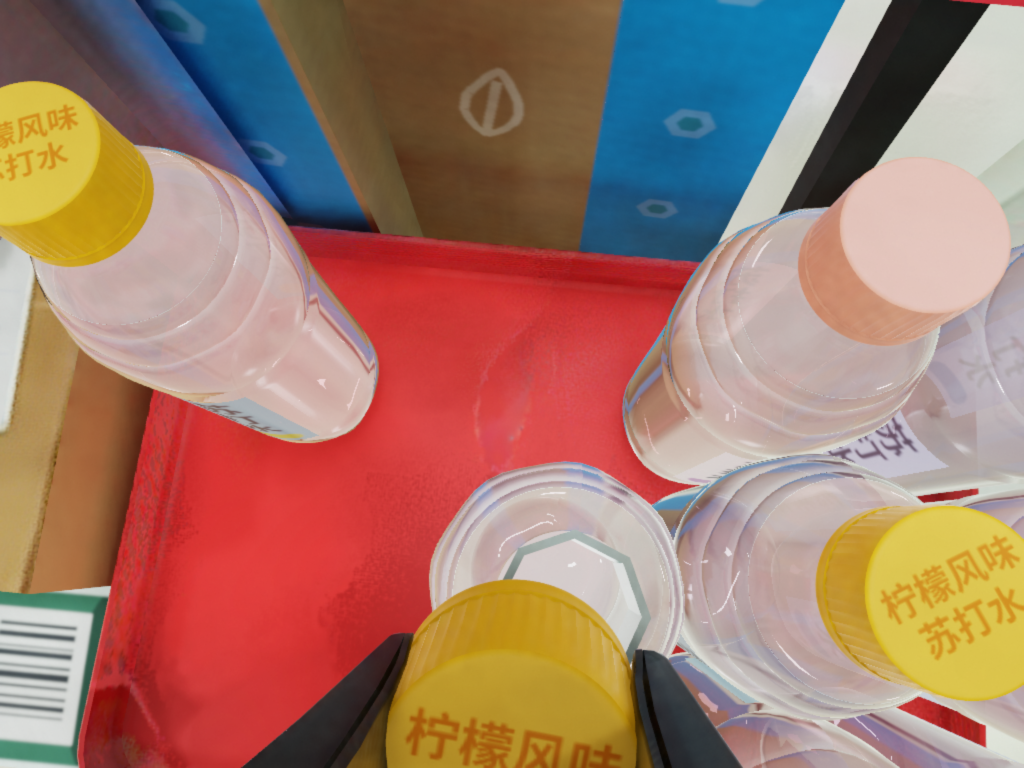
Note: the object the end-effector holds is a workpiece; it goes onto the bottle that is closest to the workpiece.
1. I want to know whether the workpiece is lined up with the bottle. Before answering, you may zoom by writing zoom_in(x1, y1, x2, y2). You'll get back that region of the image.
zoom_in(310, 308, 770, 768)
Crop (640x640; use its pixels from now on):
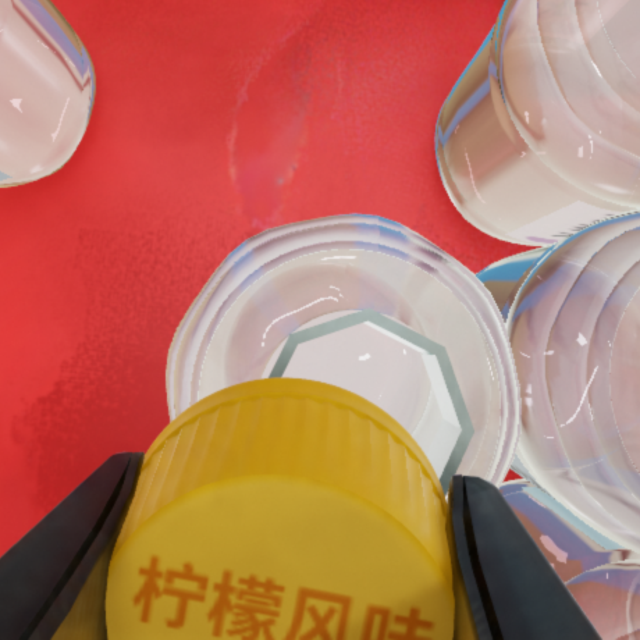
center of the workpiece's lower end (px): (286, 533)
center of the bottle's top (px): (363, 422)
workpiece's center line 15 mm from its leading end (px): (277, 629)
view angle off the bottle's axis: 6 degrees
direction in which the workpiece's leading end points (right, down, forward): [0.06, -0.10, 0.99]
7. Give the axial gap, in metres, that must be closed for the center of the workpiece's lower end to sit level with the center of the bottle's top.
Unclear from nearly end-on: about 0.0120 to 0.0250 m. A look from the side would settle it.
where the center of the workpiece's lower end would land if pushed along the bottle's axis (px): (289, 501)
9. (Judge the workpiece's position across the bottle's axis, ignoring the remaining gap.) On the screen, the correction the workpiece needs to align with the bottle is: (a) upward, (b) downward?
(a) upward
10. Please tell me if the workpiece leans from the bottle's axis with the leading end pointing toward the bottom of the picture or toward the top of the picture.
up
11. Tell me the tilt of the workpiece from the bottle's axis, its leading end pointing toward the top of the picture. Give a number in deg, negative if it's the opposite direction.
+18
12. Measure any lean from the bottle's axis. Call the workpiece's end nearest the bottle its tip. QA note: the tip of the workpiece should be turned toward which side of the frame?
Left
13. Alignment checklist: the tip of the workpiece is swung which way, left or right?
right
